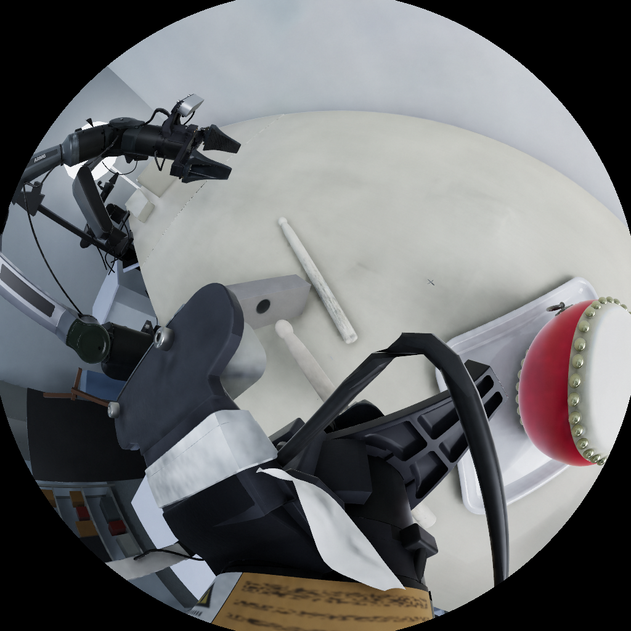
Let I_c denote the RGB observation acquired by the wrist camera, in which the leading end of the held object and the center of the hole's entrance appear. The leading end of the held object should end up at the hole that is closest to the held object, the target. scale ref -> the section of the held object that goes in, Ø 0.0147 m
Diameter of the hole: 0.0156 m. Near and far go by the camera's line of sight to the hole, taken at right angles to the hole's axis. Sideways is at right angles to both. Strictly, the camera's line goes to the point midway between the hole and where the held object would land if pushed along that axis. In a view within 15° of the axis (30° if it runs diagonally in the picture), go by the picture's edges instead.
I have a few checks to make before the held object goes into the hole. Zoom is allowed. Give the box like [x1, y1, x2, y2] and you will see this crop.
[220, 290, 320, 390]
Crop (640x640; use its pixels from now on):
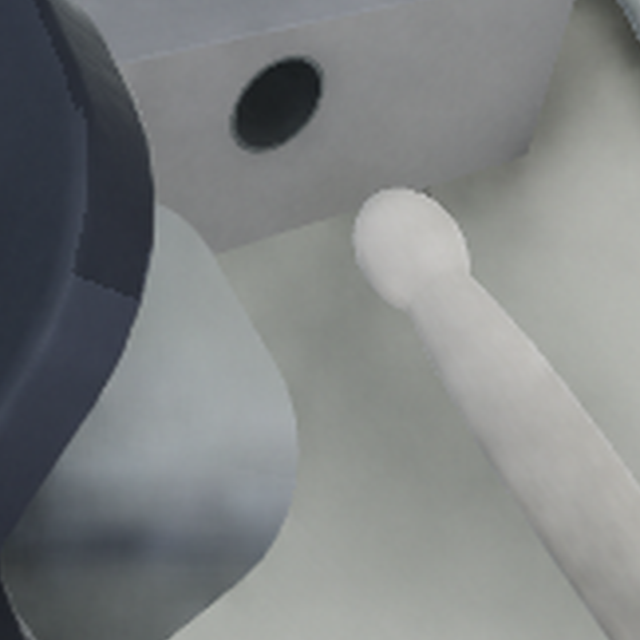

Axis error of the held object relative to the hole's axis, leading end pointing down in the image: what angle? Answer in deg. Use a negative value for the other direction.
-12

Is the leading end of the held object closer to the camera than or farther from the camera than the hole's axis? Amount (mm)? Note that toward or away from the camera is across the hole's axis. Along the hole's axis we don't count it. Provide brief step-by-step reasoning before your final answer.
Leading end at (376, 199), hole at (278, 104)
Gap along the axis ≈ 24.8 mm
Pushed straight in, it lands at (279, 106)
Its miss has a component of 2.2 px farther from the camera
Scale that way ≈ 4.23 px/mm
Offset = 2.2 / 4.23 = 0.5 mm
=> Farther, 0.5 mm

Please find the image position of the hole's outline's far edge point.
(301, 126)

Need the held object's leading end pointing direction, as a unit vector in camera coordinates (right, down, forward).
[-0.56, -0.73, 0.40]

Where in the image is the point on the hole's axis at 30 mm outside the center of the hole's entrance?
(398, 217)

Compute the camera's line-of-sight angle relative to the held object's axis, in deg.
62°
